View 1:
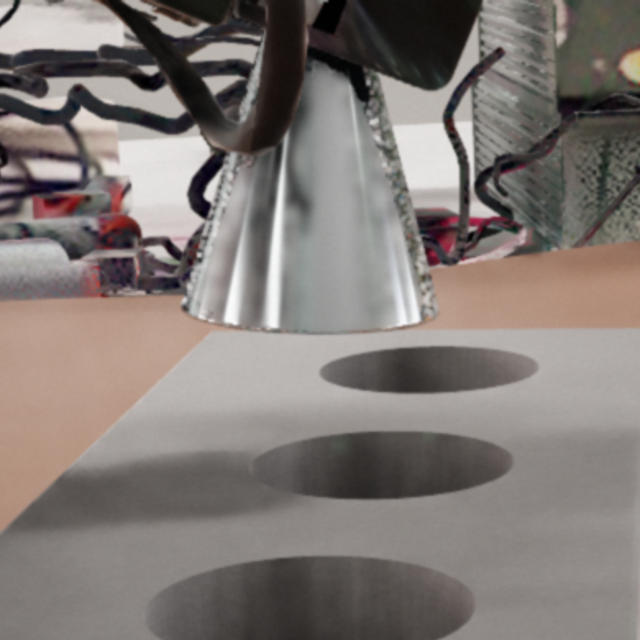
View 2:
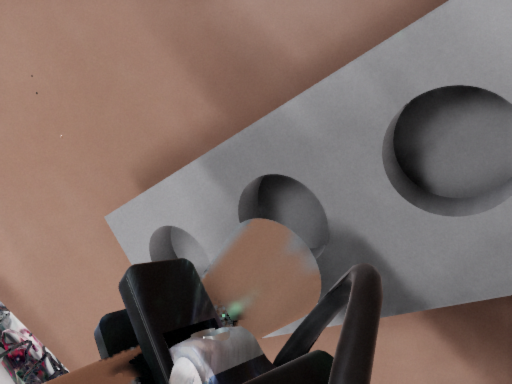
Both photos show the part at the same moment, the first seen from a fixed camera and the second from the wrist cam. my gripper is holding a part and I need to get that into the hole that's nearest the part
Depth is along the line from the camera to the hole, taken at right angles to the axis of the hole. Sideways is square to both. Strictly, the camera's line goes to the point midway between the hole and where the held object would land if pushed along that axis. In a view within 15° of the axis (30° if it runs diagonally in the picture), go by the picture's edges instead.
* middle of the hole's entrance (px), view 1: (381, 463)
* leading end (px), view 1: (310, 310)
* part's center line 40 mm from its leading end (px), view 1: (314, 73)
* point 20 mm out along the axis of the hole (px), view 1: (377, 349)
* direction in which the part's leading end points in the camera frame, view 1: [-0.02, 0.98, 0.18]
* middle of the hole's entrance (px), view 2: (280, 222)
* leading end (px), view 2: (270, 270)
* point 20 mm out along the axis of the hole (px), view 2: (259, 241)
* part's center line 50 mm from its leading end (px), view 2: (183, 347)
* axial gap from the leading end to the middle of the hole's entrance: 27.7 mm
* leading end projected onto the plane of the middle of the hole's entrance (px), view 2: (298, 239)
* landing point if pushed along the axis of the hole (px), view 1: (316, 469)
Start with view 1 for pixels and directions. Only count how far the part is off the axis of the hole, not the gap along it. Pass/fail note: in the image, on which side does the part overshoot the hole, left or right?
Left
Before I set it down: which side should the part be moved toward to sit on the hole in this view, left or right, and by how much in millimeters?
Right, 11.2 millimeters
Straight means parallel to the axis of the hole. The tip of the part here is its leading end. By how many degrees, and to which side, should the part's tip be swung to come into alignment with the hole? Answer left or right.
3.3 degrees, right
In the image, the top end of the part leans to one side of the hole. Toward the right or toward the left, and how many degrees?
Toward the right, 3.3°
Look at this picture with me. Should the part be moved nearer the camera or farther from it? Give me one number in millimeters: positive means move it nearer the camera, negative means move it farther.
-2.5 mm
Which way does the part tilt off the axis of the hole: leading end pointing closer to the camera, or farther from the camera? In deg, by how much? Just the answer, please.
closer, 0.5°
